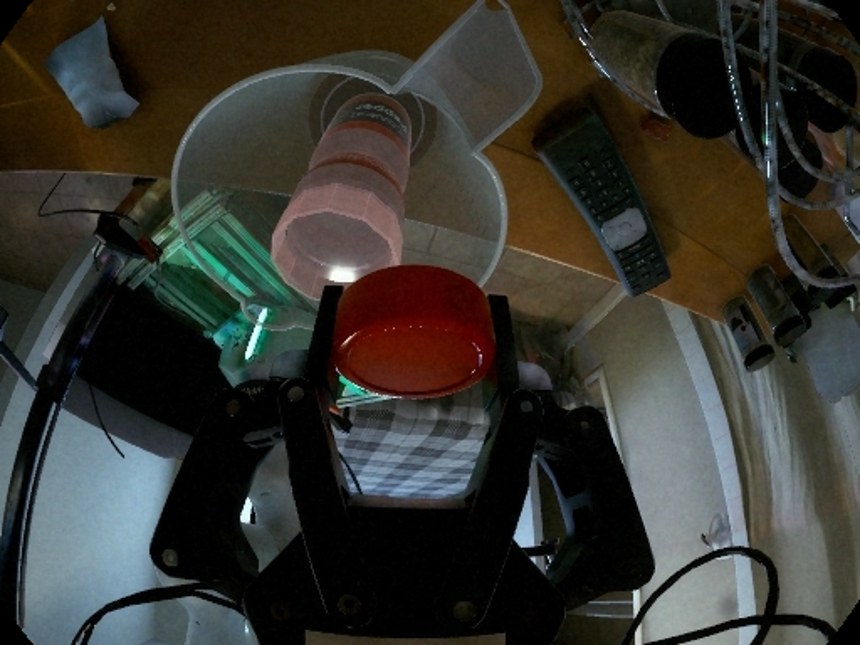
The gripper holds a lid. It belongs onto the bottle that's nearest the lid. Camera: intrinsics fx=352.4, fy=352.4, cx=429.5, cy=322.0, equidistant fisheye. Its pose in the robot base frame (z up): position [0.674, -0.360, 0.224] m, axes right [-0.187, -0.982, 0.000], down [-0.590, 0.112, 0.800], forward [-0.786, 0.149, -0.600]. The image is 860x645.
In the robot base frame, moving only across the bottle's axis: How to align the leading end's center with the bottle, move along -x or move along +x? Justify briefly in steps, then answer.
Move right ≈ -31.2 mm, along [-0.39, -0.92, 0.00]
Move farther from the camera ≈ -7.8 mm, along [-0.92, 0.39, 0.00]
x: -31.2 × -0.39 + -7.8 × -0.92 = 19.3 mm
Answer: +x

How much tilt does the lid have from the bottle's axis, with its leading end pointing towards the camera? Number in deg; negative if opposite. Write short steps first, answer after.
Leading end at (413,318)
10 mm back along its center line: (413,342)
If it were straight, that would be at (412,342)
The difference has a component of 0.2 px closer to the camera
At about 1.68 px/mm, that's 0.2 / 1.68 = 0.1 mm
Its tail end leans asin(0.1 / 10) = 1° that way, so its leading end points farther from the camera
Answer: -1

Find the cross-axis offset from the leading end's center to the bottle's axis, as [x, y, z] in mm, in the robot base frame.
[19.5, 25.6, 0.0]

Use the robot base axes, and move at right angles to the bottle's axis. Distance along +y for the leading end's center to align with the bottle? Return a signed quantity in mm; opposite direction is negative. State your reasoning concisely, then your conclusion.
Move right ≈ -31.2 mm, along [-0.39, -0.92, 0.00]
Move farther from the camera ≈ -7.8 mm, along [-0.92, 0.39, 0.00]
y: -31.2 × -0.92 + -7.8 × 0.39 = 25.7 mm
Answer: +25.7

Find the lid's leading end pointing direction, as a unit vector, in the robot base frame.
[0.00, 0.03, -1.00]

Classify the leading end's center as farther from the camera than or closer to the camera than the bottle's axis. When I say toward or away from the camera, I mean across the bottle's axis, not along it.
Farther

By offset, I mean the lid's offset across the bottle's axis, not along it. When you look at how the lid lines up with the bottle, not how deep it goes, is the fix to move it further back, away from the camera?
No

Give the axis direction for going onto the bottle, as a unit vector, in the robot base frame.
[0.00, 0.00, -1.00]

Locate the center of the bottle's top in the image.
(333,263)

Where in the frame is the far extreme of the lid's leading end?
(401,358)

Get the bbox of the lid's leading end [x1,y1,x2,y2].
[336, 262, 489, 358]

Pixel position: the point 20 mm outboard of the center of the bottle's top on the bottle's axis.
(322,306)

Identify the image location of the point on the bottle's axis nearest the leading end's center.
(325,292)

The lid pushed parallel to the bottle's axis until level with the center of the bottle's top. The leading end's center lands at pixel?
(414,289)
